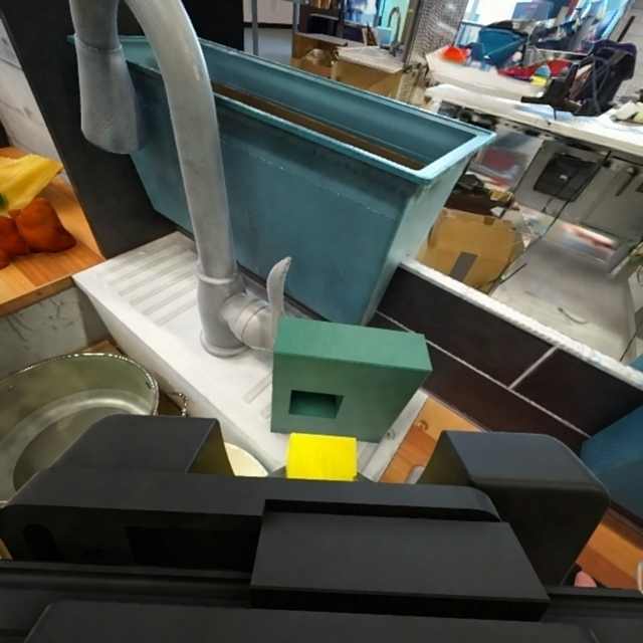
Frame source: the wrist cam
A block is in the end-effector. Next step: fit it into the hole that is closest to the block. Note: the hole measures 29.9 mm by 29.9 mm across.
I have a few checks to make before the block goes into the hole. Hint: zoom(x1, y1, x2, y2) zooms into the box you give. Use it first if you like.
zoom(210, 290, 440, 520)
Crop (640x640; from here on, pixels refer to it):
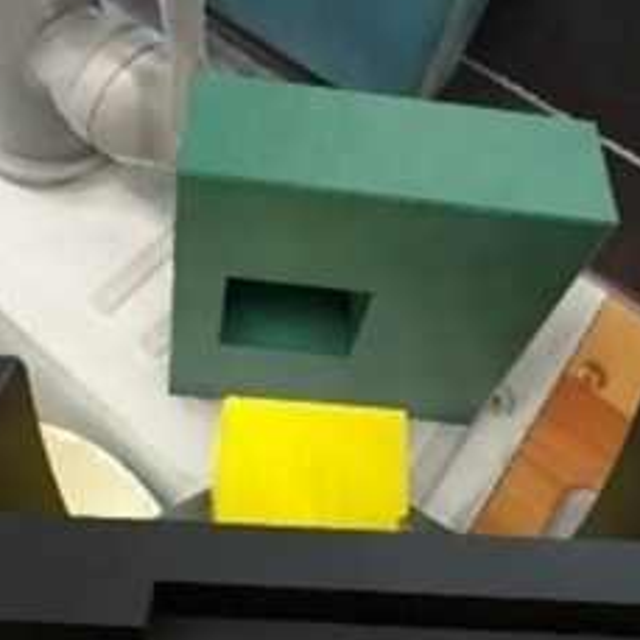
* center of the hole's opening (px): (291, 319)
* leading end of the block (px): (303, 424)
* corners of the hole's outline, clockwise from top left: (226, 276), (374, 292), (348, 358), (217, 343)
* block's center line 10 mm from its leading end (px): (301, 487)
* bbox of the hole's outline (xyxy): [217, 276, 374, 358]
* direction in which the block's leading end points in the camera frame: [0.04, -0.82, 0.57]
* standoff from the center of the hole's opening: 29.7 mm
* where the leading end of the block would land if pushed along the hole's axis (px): (311, 272)
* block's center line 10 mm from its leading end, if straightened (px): (300, 485)
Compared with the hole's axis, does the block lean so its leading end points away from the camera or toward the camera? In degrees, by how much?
toward, 9°
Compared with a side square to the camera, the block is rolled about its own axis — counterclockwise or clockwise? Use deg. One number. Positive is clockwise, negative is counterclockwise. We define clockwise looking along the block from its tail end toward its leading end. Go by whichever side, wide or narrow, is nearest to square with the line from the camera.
8
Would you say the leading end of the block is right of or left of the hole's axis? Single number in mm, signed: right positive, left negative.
3.5
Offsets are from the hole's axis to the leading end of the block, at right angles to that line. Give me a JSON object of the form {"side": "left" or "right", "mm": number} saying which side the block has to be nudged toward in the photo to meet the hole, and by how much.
{"side": "left", "mm": 3.5}
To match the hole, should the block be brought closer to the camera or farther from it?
Farther
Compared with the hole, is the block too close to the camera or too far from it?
Too close
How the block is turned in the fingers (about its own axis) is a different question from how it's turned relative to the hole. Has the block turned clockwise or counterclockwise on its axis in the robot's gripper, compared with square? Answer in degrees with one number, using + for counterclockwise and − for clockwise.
-7
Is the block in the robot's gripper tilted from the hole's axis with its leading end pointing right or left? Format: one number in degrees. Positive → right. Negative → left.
-1
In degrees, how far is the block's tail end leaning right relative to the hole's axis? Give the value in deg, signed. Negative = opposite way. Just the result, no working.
1
